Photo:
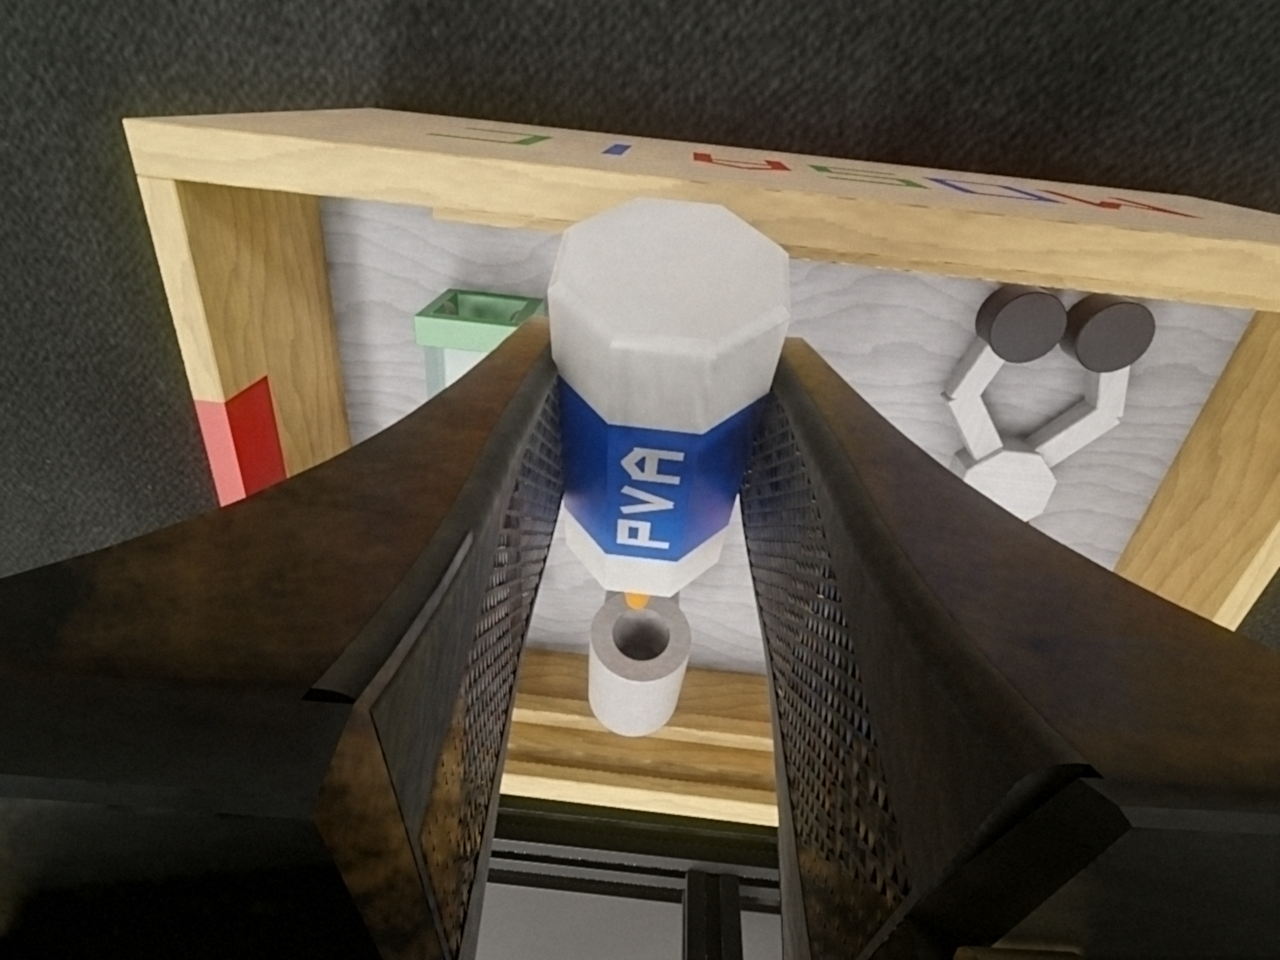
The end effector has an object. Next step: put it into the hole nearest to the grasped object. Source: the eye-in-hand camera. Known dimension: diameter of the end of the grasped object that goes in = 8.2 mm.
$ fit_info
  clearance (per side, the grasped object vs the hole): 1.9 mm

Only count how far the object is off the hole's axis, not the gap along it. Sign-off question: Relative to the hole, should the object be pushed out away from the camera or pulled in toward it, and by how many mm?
In toward the camera, 1.0 mm

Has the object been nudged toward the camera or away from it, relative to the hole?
Away from it

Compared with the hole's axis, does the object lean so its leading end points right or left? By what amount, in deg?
right, 0.2°

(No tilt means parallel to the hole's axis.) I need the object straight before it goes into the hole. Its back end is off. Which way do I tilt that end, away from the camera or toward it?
Away from the camera.

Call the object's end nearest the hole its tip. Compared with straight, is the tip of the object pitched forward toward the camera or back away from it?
The tip is pitched back away from the camera.
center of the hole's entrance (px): (641, 633)
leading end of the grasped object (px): (637, 599)
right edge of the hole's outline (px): (670, 637)
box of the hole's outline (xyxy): [612, 608, 670, 661]
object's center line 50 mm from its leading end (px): (654, 437)
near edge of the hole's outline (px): (637, 660)
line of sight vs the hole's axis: 27.7°
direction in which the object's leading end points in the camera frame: [-0.05, 0.58, 0.81]
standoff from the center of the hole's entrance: 11.7 mm
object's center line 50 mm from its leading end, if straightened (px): (659, 414)
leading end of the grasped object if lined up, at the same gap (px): (645, 605)
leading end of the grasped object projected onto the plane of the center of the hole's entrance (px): (633, 628)
